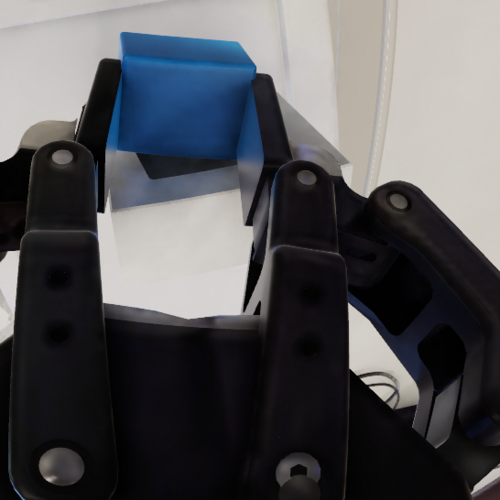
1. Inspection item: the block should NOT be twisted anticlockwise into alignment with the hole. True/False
False
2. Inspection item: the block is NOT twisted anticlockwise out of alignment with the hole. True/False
True
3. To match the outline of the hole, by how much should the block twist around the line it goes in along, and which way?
Anticlockwise, 9°.
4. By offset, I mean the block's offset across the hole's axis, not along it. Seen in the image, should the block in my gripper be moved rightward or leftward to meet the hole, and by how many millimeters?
Rightward, 8.1 mm
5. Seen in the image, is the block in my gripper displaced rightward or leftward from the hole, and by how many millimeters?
Leftward, 8.1 mm
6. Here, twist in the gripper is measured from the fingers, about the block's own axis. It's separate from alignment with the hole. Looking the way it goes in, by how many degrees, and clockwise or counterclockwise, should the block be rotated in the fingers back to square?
It should be rotated 2° clockwise back to square.
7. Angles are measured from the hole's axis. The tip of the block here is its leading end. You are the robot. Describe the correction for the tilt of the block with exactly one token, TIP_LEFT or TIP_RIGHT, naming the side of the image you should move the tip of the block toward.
TIP_RIGHT
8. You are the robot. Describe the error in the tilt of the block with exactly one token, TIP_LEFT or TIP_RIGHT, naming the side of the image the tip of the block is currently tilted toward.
TIP_LEFT
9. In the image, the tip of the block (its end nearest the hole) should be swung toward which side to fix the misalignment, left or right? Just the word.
right
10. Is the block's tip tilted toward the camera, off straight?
No.
